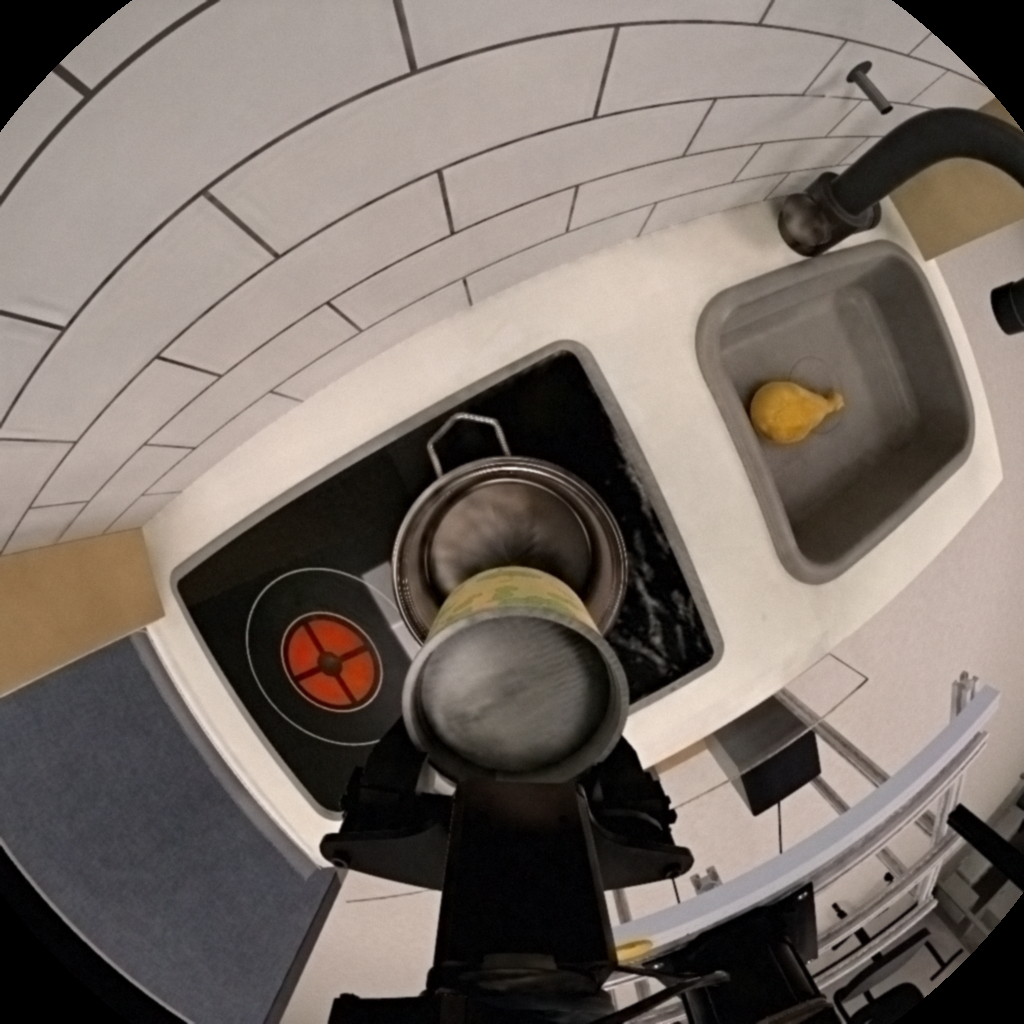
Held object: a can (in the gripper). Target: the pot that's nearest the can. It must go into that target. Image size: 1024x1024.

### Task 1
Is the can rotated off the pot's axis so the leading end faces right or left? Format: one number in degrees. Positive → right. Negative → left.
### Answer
0
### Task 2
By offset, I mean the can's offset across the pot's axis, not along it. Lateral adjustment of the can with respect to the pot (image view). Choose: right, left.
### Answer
Left
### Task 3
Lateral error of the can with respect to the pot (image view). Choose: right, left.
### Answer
Right
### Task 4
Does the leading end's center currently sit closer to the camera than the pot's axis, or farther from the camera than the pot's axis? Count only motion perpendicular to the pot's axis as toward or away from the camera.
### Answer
Farther
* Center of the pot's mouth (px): (509, 578)
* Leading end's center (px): (513, 644)
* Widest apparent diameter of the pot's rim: 222 px
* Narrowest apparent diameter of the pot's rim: 213 px
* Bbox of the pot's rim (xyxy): [399, 464, 620, 679]
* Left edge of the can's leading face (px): (433, 644)
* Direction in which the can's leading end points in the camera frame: [-0.01, -0.09, 1.00]
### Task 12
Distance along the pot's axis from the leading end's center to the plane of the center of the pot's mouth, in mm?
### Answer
Unclear when looking along the axis: probably 6 to 25 mm. A side view would settle it.
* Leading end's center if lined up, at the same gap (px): (509, 584)
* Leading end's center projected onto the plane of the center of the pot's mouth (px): (513, 635)
